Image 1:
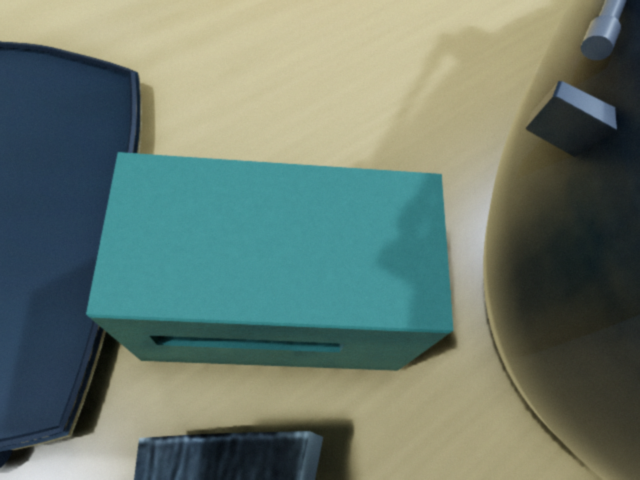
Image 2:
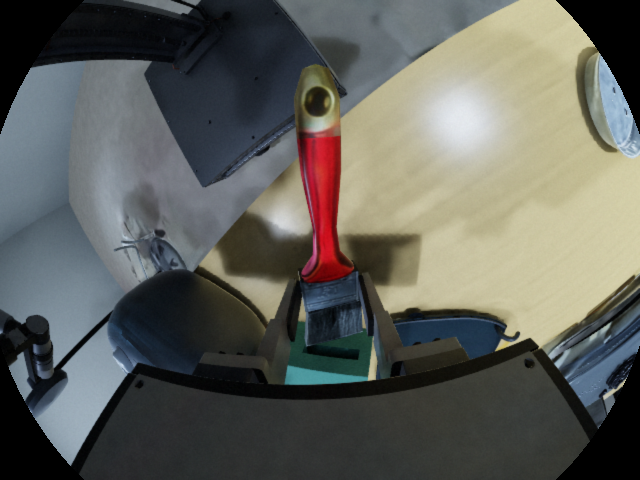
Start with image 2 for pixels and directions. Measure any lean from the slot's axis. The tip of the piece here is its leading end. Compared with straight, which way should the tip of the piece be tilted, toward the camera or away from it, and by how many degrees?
Toward the camera, 5°
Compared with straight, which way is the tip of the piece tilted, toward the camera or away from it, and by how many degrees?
Away from the camera, 5°
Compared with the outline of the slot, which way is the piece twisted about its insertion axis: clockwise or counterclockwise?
It's twisted counterclockwise.
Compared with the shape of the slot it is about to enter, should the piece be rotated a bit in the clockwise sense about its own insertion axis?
Yes
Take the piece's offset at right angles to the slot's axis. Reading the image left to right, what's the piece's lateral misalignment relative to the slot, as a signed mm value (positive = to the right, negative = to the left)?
+3.6 mm
